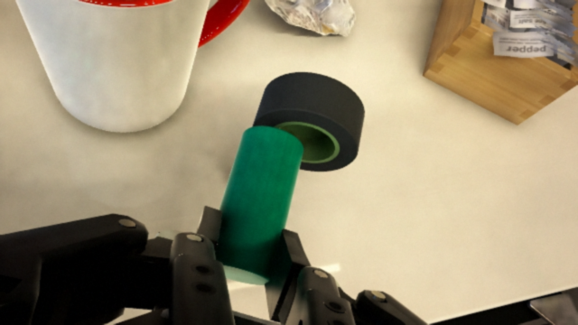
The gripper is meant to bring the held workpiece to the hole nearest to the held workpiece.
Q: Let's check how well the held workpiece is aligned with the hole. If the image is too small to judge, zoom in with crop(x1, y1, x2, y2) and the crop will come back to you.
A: crop(100, 25, 400, 325)
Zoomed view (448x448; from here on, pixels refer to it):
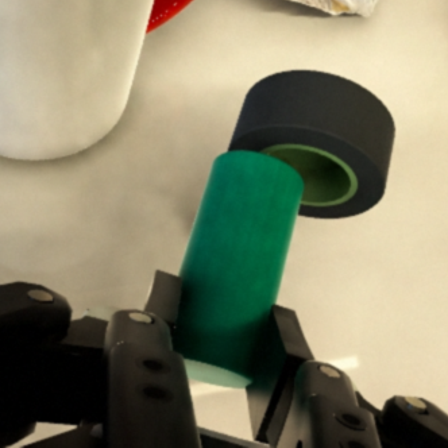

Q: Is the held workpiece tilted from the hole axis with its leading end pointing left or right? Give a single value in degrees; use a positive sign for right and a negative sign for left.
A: -1

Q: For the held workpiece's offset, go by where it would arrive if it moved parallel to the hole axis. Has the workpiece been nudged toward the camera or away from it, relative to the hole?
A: Toward it

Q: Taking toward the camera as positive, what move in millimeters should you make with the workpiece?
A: -2.5 mm

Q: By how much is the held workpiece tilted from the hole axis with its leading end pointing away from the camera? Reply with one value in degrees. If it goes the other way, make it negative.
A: -4

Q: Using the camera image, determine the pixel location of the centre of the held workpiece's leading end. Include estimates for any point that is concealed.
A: (258, 174)

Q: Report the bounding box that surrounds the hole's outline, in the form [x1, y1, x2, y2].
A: [258, 148, 350, 202]

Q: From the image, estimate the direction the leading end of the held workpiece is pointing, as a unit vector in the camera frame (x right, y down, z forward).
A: [0.22, -0.87, 0.44]

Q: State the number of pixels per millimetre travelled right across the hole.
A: 3.2

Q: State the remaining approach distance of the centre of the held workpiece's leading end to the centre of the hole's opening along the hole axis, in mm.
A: 5.2 mm

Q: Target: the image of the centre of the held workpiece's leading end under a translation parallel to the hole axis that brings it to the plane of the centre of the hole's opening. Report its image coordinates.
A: (262, 160)
